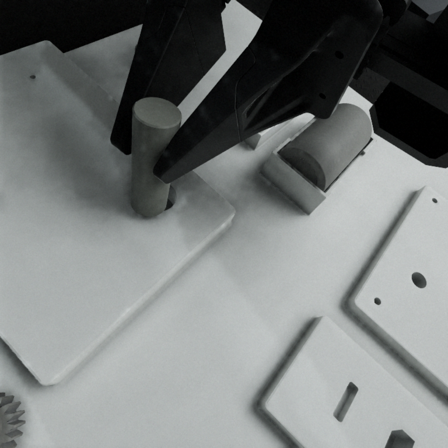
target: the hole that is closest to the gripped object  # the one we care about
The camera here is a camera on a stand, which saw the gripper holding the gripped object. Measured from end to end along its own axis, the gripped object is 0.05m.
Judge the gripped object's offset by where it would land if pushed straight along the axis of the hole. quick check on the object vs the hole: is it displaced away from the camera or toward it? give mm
toward the camera, 6.0 mm
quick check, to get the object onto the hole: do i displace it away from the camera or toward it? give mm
away from the camera, 6.0 mm
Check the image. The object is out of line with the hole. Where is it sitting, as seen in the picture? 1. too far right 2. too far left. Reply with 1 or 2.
2
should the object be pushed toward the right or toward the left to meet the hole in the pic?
toward the right
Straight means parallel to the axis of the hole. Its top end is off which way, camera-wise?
Away from the camera.
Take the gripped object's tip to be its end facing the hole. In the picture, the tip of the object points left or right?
left
